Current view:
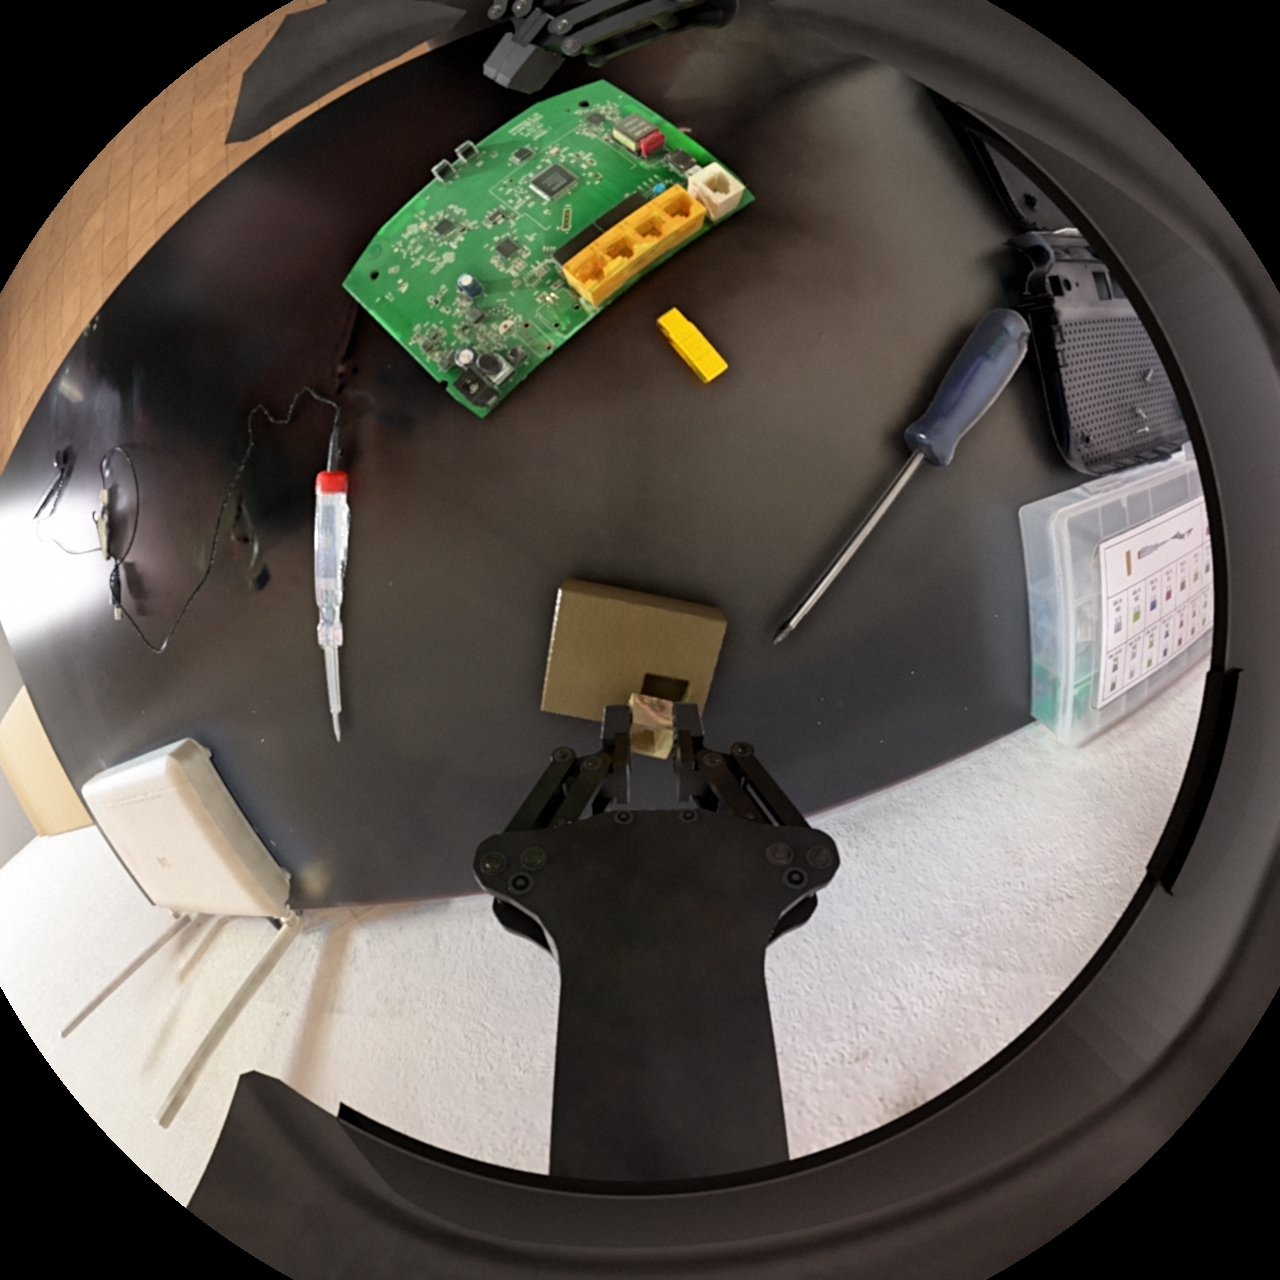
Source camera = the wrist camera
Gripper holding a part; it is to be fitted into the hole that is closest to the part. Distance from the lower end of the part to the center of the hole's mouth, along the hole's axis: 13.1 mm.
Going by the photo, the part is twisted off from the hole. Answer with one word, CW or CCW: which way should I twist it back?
CCW
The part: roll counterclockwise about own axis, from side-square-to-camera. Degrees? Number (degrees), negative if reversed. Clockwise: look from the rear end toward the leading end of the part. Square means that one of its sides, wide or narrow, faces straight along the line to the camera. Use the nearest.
-19.9
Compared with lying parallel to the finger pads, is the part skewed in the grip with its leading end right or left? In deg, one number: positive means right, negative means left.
-0.3
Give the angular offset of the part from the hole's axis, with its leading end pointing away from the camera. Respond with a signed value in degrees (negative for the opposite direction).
-13.0
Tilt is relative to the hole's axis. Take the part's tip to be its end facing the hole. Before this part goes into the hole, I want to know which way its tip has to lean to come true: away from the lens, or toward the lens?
Away from the lens
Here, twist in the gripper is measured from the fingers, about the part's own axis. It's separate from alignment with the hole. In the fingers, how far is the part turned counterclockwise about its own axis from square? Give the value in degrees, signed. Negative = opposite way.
-18.5
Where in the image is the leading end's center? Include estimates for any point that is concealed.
(649, 711)
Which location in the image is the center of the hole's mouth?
(665, 694)
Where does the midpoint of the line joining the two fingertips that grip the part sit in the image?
(650, 712)
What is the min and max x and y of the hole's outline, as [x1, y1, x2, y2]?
[638, 672, 691, 715]
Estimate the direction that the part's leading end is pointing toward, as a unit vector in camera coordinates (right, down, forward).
[-0.02, -0.52, 0.85]
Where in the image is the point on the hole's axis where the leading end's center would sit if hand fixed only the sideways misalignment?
(667, 709)
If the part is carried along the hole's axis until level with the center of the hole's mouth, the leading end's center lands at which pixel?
(648, 696)
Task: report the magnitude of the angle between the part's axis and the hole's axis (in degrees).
13.0 degrees
